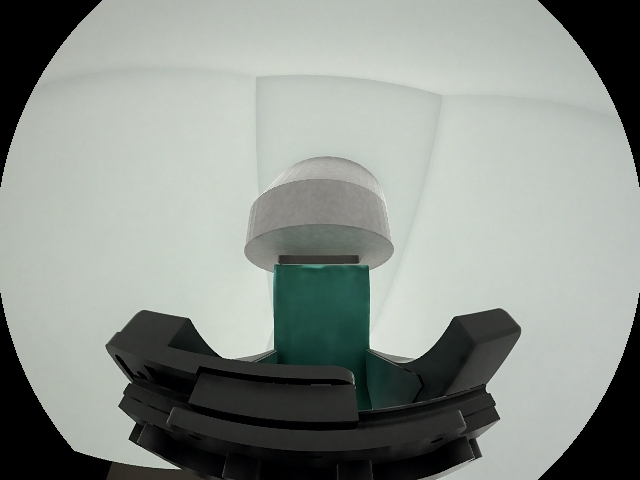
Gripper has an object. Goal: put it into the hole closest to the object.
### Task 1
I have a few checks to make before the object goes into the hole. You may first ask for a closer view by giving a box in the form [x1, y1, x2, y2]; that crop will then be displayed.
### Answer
[240, 210, 430, 400]
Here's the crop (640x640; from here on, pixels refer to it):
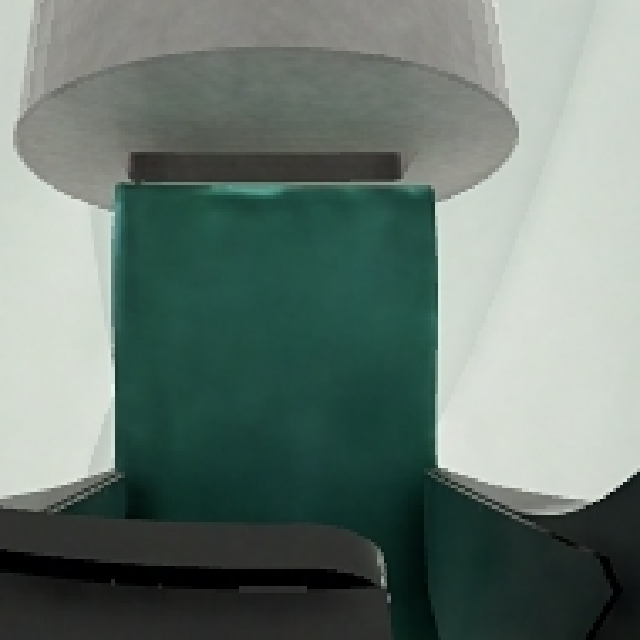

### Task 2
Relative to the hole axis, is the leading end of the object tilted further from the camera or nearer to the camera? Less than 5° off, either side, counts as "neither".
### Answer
neither

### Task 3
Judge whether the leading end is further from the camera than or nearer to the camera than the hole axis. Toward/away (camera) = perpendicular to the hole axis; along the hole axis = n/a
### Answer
nearer

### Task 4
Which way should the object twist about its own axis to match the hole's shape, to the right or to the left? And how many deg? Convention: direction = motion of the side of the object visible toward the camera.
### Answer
0°

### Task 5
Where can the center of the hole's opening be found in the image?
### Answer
(266, 168)

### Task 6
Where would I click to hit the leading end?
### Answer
(273, 197)

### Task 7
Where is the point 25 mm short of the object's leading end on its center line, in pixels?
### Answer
(274, 308)

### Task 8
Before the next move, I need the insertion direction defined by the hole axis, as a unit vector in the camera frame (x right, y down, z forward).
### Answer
[-0.01, -0.91, 0.41]

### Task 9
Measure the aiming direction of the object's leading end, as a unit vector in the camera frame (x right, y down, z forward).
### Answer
[0.00, -0.92, 0.40]

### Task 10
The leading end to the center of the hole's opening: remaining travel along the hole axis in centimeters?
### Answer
1.05 cm

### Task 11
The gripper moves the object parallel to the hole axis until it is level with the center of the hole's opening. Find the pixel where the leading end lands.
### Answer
(273, 153)
